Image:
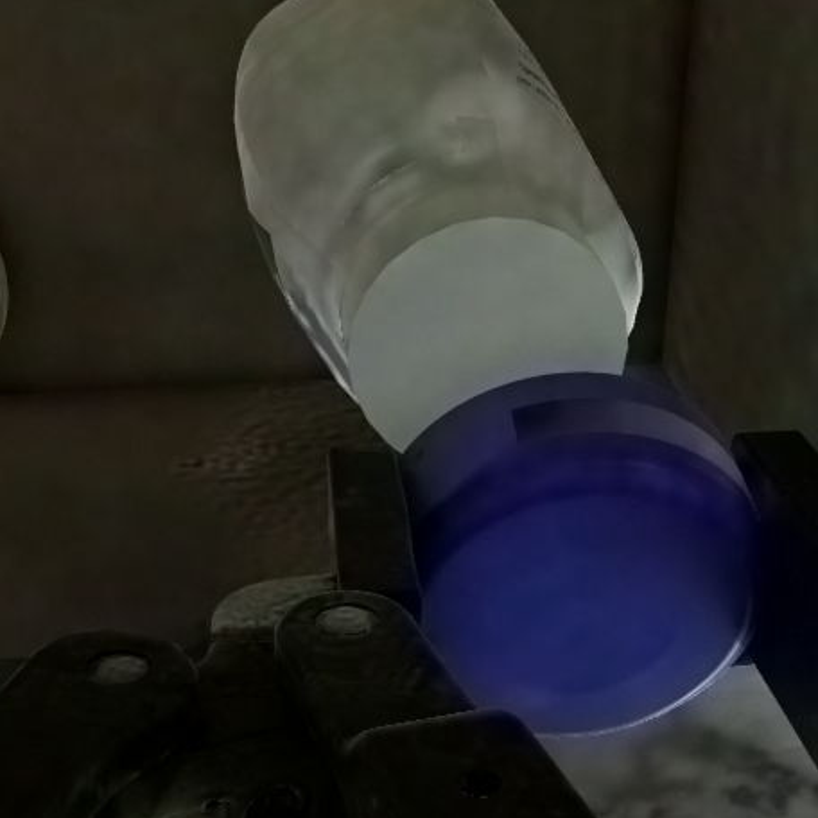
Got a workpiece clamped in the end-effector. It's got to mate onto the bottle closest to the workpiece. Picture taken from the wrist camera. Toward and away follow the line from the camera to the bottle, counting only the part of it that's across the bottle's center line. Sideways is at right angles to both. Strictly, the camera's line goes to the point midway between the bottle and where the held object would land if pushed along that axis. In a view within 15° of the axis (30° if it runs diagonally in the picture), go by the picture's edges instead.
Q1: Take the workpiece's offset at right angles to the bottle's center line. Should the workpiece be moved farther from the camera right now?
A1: No
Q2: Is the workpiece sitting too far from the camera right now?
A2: Yes
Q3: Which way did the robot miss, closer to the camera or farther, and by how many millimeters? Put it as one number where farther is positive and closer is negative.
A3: +6 mm
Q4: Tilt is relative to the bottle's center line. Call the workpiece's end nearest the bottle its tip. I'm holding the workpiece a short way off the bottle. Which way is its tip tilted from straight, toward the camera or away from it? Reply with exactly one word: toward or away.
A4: toward
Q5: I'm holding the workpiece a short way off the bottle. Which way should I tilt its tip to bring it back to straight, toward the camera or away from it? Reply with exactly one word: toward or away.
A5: away
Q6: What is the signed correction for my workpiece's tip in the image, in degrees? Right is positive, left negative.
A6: -5°
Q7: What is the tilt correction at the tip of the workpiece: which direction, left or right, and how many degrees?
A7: Left, 5°
